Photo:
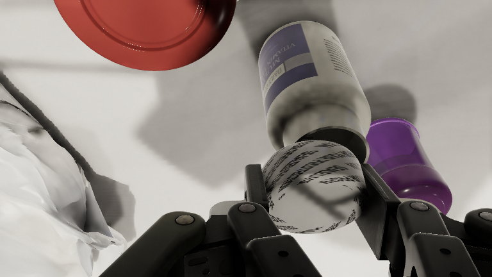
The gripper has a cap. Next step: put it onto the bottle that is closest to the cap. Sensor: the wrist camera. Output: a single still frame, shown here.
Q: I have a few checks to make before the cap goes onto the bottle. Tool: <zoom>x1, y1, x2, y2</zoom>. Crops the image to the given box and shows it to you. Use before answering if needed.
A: <zoom>210, 50, 420, 260</zoom>
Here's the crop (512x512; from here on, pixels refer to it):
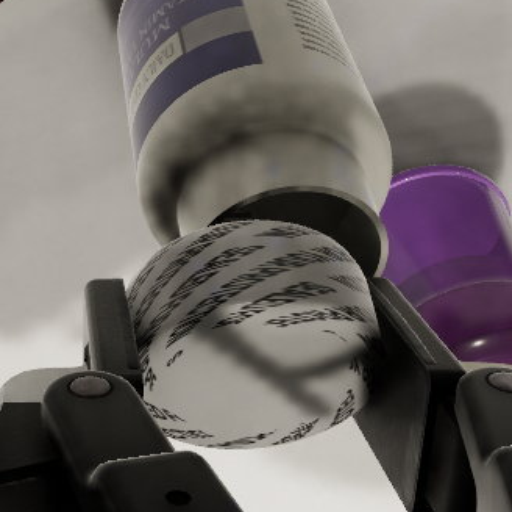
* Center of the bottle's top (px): [287, 263]
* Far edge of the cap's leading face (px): [260, 366]
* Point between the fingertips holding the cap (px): [232, 327]
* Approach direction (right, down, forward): [-0.04, -0.65, 0.76]
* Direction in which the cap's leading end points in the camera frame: [-0.03, -0.72, 0.69]
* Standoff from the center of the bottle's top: 6.5 mm
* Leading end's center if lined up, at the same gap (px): [295, 291]
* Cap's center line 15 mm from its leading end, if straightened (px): [256, 370]
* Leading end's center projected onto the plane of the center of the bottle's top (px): [234, 272]
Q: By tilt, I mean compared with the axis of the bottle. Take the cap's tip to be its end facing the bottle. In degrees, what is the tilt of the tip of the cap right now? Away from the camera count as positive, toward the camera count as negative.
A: -5°
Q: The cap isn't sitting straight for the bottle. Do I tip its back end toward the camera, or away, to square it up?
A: Toward
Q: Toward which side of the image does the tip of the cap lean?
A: Right
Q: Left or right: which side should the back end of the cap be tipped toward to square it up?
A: Right
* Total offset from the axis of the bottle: 8.9 mm
